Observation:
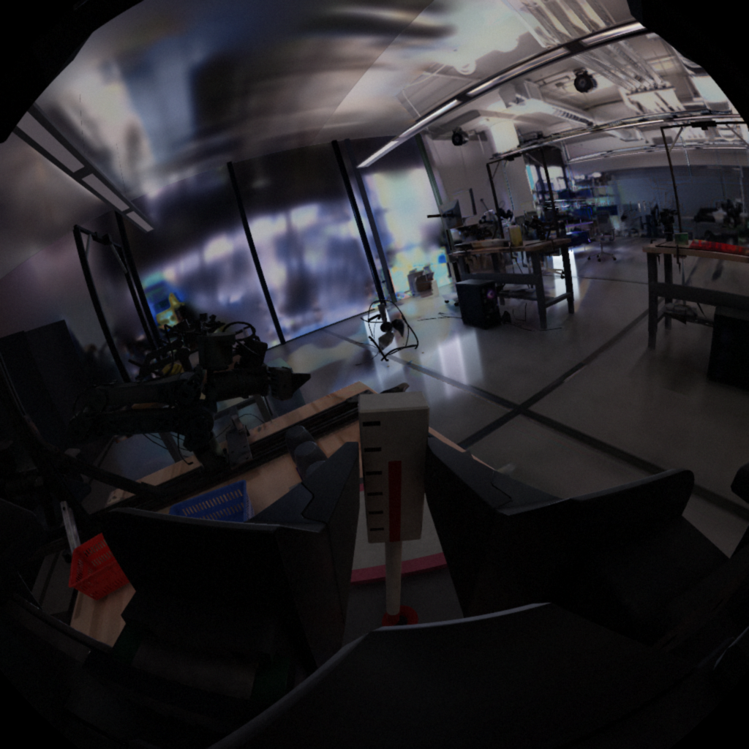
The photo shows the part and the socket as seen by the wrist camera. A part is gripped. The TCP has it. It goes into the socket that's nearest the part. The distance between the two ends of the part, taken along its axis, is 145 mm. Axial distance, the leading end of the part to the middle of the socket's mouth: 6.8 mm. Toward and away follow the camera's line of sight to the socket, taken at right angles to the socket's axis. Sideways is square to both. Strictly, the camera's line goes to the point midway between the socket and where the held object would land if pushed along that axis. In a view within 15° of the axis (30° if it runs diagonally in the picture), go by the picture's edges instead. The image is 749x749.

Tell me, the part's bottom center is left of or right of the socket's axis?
Left

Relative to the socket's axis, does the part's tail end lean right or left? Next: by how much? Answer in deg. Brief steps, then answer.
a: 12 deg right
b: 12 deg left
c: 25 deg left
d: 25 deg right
Bottom at (393, 621)
50 mm back along its center line: (393, 580)
If it were straight, that would be at (369, 582)
The difference has a component of 22.1 px right
At about 2.13 px/mm, that's 22.1 / 2.13 = 10.4 mm
Its tail end leans asin(10.4 / 50) = 12° that way, so its bottom points left
So: a

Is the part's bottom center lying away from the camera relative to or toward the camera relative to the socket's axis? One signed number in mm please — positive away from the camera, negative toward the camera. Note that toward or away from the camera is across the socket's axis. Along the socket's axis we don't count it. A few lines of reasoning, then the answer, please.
Bottom at (393, 621), socket at (399, 620)
Gap along the axis ≈ 6.8 mm
Pushed straight in, it lands at (395, 625)
Its miss has a component of 2.8 px toward the camera
Scale that way ≈ 1.41 px/mm
Offset = 2.8 / 1.41 = 2.0 mm
So: -2.0
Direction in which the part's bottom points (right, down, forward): [0.04, 0.92, 0.38]
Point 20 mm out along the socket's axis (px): (392, 607)
